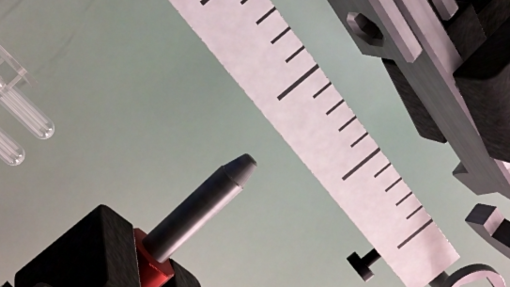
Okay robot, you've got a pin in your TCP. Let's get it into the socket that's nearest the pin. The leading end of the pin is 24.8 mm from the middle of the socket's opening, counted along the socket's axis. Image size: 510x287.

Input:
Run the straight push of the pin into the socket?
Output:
Not yet. Swing the pin's tail end 6° right and 21° toward the camera, pivoting on its leading end. Move the pin 8.8 mm toward the camera. Then guide it straight in.
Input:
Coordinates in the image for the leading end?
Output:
(252, 158)
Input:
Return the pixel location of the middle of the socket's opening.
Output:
(366, 29)
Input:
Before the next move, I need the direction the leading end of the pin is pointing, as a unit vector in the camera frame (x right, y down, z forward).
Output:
[0.73, -0.68, -0.13]
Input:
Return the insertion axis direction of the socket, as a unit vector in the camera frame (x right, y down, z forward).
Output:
[0.65, -0.72, 0.24]
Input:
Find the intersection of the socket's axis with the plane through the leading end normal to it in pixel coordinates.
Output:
(262, 147)
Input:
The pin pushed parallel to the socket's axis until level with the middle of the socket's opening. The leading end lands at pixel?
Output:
(349, 47)
